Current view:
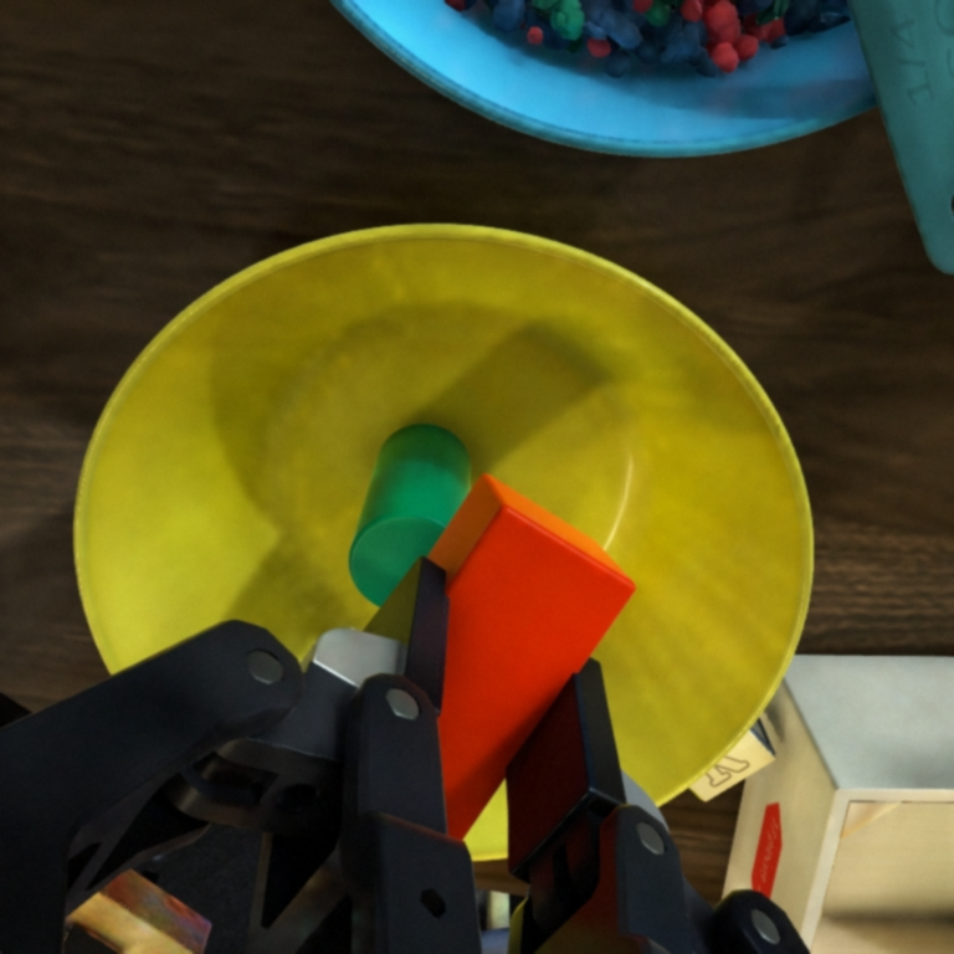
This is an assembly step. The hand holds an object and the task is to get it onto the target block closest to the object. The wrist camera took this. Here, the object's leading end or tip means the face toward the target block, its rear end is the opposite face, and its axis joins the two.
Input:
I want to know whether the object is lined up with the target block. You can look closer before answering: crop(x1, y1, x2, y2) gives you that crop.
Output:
crop(310, 390, 750, 830)
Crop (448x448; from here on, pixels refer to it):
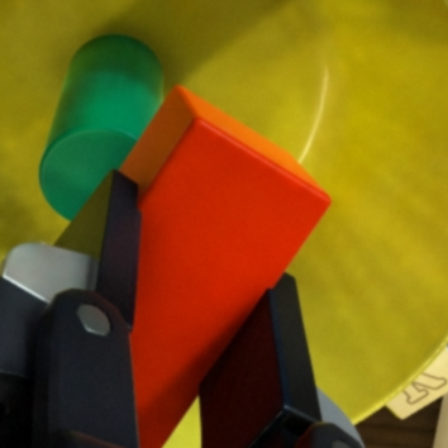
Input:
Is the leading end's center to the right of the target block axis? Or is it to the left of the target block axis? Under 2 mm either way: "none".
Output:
Right
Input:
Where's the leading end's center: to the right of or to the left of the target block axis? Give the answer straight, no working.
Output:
Right
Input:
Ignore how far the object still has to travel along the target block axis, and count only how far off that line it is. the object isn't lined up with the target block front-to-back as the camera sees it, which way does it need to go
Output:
back, away from the camera
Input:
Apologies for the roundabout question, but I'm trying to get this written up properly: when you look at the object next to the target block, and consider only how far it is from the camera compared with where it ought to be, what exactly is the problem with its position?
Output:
It's too close to the camera
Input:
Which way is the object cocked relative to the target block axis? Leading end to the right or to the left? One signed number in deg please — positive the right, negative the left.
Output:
-6
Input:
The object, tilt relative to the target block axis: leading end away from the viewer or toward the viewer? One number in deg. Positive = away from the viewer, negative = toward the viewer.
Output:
+13
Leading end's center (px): [153, 238]
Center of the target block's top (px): [98, 179]
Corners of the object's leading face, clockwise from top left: [174, 80], [291, 153], [133, 385], [15, 323]
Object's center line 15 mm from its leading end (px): [162, 269]
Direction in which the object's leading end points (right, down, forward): [-0.12, -0.21, 0.97]
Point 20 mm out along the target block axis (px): [91, 228]
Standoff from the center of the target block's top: 26.4 mm
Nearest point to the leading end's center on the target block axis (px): [88, 246]
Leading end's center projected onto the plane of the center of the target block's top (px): [156, 172]
